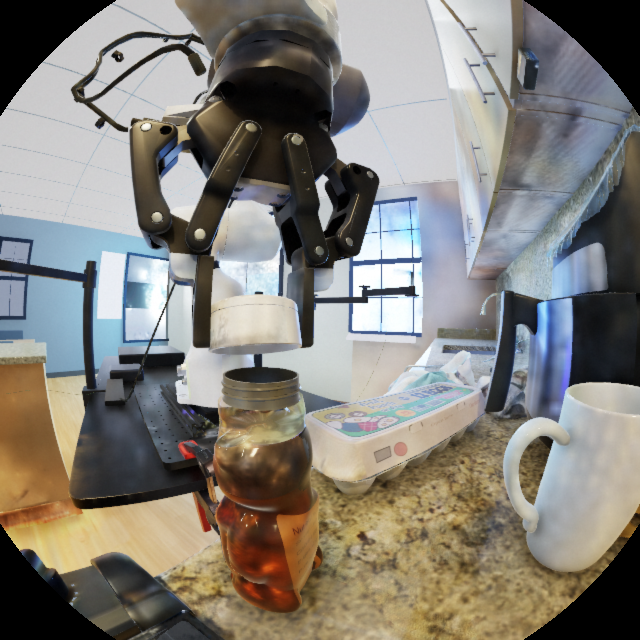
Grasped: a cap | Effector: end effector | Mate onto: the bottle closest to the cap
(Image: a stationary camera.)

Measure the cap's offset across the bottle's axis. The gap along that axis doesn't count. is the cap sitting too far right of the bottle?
no
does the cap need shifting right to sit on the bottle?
yes
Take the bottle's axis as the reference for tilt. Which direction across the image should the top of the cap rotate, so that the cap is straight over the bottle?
Right
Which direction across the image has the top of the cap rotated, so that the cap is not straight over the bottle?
Left
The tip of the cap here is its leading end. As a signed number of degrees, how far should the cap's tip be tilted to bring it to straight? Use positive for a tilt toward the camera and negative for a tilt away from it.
-13°
